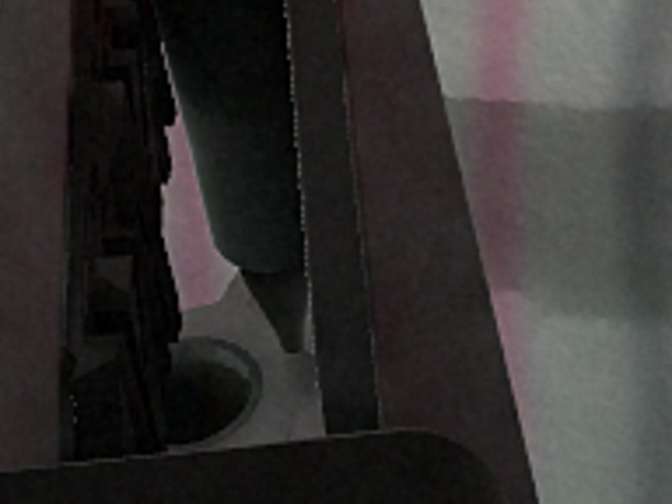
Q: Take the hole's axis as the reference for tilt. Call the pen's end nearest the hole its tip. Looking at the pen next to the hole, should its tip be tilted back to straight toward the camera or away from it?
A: Its tip should be tilted back toward the camera.
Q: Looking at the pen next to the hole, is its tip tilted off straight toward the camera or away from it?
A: Its tip is tilted off away from the camera.
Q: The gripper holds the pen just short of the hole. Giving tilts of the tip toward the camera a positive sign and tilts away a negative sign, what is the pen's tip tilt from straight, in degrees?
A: -16°
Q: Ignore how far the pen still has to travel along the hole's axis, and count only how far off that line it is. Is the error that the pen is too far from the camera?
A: Yes
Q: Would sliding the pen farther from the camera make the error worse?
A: Yes
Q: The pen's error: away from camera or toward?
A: Away from the camera.
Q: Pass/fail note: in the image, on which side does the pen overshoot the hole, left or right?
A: Right
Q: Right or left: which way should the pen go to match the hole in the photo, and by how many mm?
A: Left, 9.5 mm
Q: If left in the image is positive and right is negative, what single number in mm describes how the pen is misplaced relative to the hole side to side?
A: -9.5 mm
